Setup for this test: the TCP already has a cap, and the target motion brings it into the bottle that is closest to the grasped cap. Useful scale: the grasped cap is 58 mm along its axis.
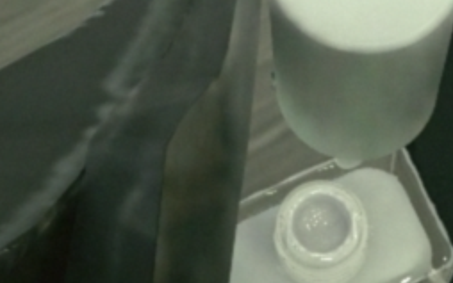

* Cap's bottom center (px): x=351, y=159
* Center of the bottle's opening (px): x=321, y=222
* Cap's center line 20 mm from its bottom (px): x=355, y=105
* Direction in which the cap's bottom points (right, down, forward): [-0.04, 0.45, 0.89]
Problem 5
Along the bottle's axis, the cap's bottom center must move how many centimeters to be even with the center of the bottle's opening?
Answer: Can't tell exactly when looking along the axis: roughly 0.50 to 2.40 cm. A look from the side would settle it.
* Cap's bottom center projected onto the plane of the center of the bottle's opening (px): x=350, y=198
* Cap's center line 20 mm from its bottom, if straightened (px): x=352, y=105
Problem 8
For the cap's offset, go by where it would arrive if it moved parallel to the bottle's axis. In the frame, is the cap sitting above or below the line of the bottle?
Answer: Above
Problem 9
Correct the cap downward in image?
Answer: Yes
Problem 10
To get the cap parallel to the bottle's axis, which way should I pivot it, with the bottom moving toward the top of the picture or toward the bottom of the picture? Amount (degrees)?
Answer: 0.3 degrees up
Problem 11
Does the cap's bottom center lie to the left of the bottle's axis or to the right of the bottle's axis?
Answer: Right
